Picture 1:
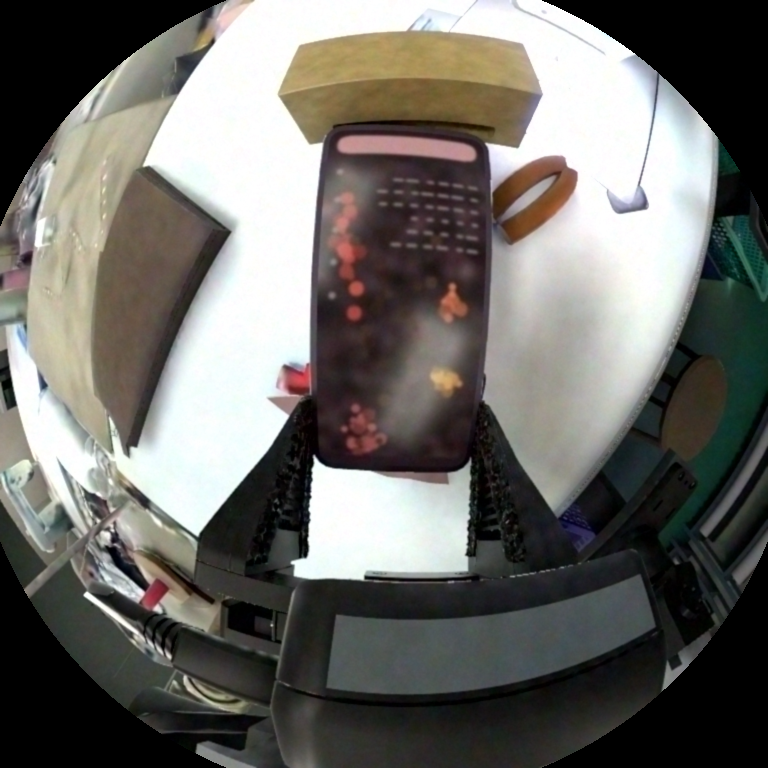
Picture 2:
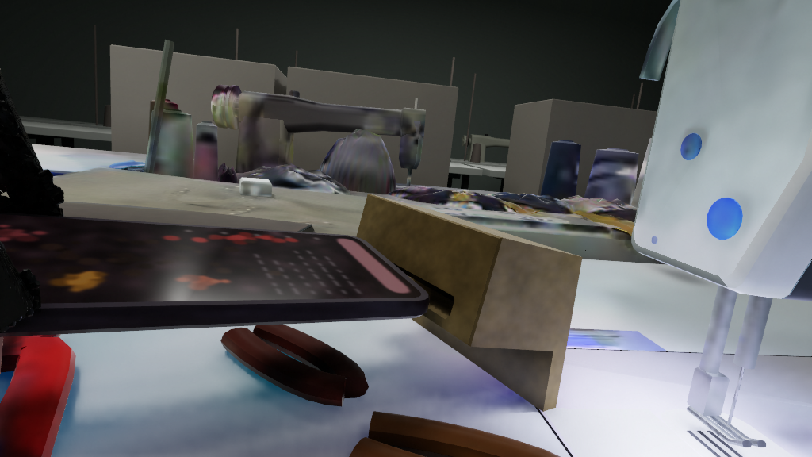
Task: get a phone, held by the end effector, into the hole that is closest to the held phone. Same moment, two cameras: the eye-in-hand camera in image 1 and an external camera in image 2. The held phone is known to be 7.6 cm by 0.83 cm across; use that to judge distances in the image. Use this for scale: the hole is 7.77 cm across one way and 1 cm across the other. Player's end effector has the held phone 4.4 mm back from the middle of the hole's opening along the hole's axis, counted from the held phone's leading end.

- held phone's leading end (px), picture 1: [407, 128]
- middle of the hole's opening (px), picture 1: [413, 126]
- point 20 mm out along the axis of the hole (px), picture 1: [412, 155]
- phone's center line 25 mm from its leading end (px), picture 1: [406, 170]
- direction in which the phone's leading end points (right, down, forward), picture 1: [0.04, -0.97, -0.25]
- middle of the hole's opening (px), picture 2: [401, 279]
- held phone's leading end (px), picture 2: [393, 271]
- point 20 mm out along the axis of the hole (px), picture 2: [364, 274]
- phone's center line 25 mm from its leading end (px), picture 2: [344, 270]
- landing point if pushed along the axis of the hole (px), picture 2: [400, 272]
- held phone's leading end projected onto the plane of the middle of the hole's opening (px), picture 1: [407, 122]
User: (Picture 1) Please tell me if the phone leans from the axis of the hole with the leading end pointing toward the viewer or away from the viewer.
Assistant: toward
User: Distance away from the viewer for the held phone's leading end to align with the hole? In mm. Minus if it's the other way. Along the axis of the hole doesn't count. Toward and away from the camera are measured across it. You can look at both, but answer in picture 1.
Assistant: 3
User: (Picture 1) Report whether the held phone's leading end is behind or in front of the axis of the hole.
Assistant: in front
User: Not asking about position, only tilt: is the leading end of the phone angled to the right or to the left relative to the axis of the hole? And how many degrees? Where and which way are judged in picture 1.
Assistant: 1 degree left
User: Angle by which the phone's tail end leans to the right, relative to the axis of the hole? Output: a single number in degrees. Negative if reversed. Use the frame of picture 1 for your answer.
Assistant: 1
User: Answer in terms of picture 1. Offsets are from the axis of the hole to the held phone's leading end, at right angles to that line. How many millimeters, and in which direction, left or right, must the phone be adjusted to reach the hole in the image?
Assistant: 3 mm, right
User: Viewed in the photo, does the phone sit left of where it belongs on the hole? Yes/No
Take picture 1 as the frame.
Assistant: Yes
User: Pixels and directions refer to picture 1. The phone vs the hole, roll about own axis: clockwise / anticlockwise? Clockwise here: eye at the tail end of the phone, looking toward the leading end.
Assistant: clockwise
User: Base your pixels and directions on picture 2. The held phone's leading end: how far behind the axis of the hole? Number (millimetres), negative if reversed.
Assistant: 2
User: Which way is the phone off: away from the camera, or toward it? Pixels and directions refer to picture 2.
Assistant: away
